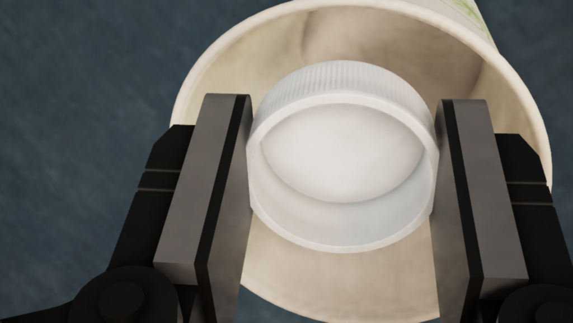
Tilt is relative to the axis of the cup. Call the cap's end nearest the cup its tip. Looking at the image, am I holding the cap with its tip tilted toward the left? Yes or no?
Yes
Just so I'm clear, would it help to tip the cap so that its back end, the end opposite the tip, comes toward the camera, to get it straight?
Yes
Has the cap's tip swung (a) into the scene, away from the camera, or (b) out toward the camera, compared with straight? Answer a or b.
b
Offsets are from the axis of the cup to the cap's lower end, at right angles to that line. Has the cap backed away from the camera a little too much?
No
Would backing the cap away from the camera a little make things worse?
No
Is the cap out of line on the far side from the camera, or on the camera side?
On the camera side, 13.9 mm.
